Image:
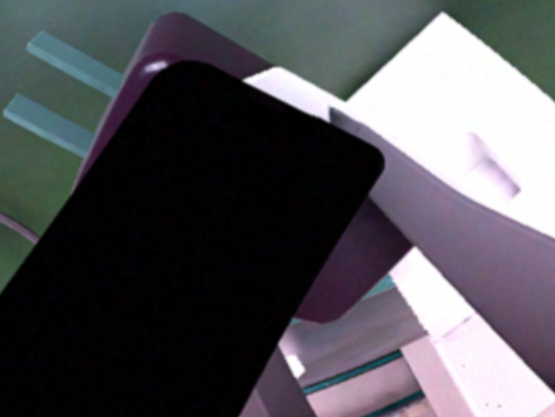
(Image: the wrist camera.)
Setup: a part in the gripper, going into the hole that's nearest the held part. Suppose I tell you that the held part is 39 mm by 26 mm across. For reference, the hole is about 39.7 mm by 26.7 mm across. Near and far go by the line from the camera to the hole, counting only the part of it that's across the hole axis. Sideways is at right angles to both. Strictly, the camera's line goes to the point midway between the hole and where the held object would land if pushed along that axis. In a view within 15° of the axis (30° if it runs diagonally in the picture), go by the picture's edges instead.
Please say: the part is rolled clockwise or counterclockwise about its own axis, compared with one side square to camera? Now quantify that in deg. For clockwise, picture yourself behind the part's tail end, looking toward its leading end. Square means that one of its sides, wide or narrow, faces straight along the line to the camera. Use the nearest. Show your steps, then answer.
Across its leading end, its midline runs from (323, 285) to (423, 176)
Square to the camera, that would run from (340, 308) to (399, 161)
So it's rolled about 31° clockwise
So: 31° clockwise

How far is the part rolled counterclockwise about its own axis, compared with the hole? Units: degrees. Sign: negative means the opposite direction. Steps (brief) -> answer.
Across its leading end, its midline runs from (323, 285) to (423, 176)
Matched to the hole, that would run from (323, 283) to (424, 177)
So it's rolled about 1° counterclockwise
So: 1

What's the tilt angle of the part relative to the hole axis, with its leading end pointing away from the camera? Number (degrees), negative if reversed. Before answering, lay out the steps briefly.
If it were straight, the part would be seen about 30° from end-on
It's seen about 50° from end-on
Its tail end leans 50 - 30 = 20° away from the camera, so its leading end points towards the camera
So: -20

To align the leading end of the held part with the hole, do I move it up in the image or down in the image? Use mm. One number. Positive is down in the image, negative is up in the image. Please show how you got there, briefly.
Leading end at (370, 235), hole at (447, 200)
Gap along the axis ≈ 36.3 mm
Pushed straight in, it lands at (427, 256)
Its miss has a component of 59.0 px down in the image
Scale that way ≈ 3.4 px/mm
Offset = 59.0 / 3.4 = 17.4 mm
So: -17.4

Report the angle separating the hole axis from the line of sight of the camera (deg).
23

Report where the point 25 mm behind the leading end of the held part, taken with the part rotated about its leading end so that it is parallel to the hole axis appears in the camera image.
(304, 208)

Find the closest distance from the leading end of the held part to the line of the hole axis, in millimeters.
17.8
